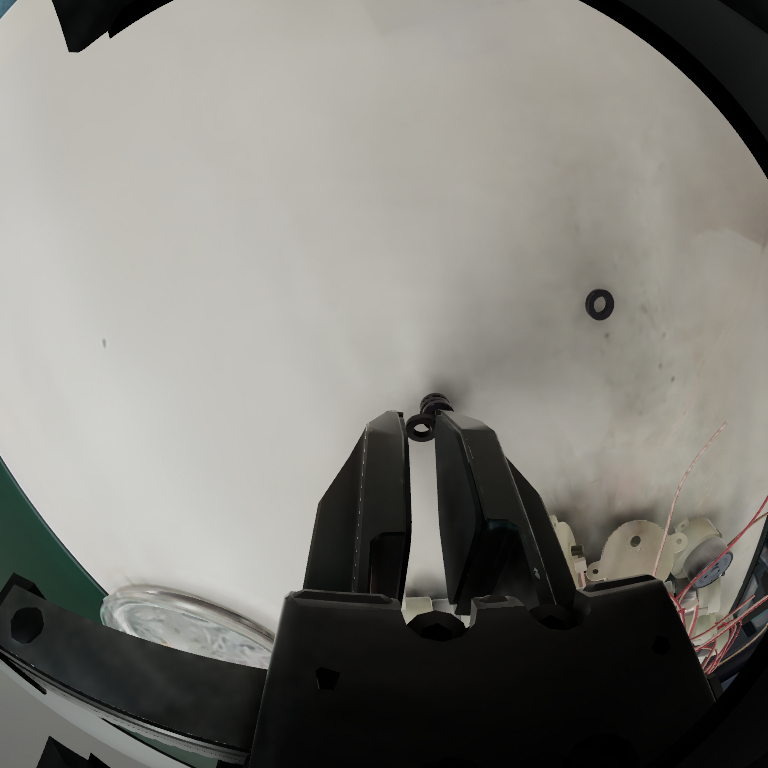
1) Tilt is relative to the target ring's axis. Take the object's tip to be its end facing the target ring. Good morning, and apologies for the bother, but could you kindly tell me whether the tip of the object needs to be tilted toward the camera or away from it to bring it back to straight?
Away

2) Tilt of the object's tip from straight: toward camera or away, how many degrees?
Toward, 15°

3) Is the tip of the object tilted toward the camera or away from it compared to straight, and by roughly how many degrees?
Toward the camera, 15°

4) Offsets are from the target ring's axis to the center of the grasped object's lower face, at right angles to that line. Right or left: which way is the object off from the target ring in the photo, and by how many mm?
Left, 5 mm

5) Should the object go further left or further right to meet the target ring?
right

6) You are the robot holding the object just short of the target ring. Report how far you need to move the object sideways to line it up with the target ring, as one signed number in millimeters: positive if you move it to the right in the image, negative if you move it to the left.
+5 mm
